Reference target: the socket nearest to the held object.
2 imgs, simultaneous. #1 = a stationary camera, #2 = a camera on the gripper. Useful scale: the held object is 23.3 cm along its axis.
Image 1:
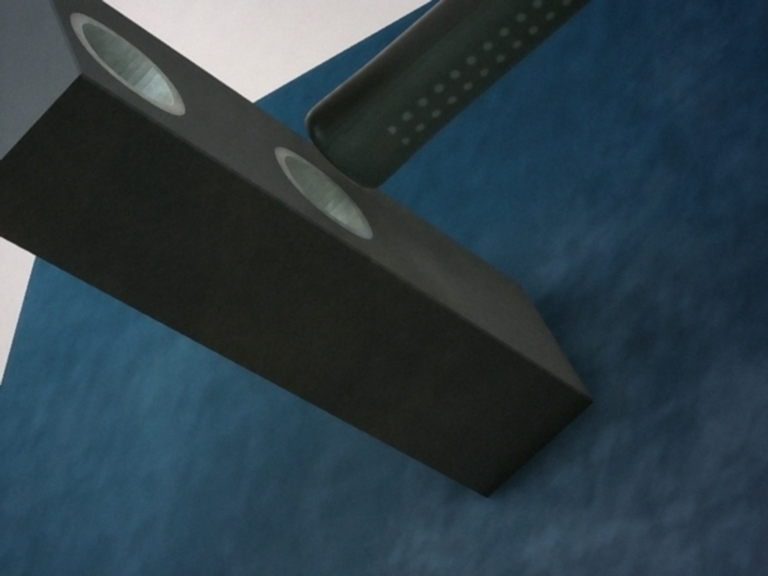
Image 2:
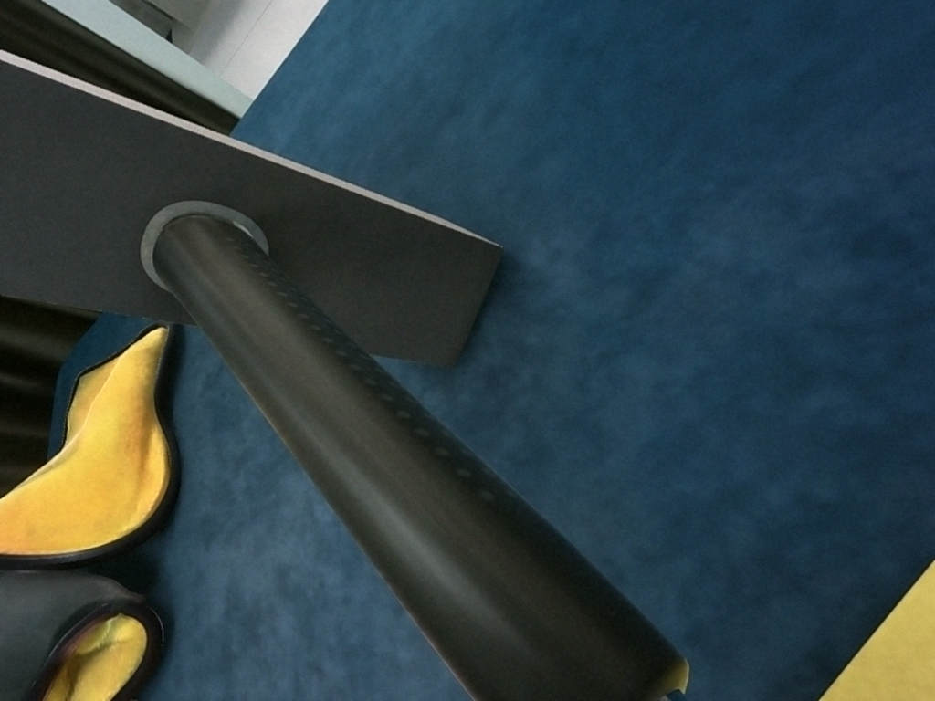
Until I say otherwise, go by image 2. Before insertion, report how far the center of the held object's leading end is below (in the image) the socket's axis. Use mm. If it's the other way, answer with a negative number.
-3.1

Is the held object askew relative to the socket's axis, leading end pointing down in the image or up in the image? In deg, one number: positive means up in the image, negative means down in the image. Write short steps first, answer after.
Leading end at (203, 254)
50 mm back along its center line: (293, 354)
If it were straight, that would be at (283, 339)
The difference has a component of 17.4 px down in the image
At about 4.9 px/mm, that's 17.4 / 4.9 = 3.6 mm
Its tail end leans asin(3.6 / 50) = 4° that way, so its leading end points up in the image
So: 4

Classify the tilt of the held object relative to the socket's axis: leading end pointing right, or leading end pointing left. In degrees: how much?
1° left
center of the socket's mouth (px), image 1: (324, 192)
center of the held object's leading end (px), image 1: (335, 156)
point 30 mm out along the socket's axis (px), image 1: (417, 99)
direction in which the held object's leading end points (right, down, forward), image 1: [-0.74, 0.62, 0.26]
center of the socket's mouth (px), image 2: (208, 253)
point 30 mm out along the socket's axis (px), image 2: (249, 296)
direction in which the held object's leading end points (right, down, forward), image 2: [-0.60, -0.46, 0.65]
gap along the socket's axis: 8.0 mm
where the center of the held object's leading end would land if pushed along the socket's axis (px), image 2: (194, 244)
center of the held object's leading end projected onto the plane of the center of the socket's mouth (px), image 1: (310, 181)
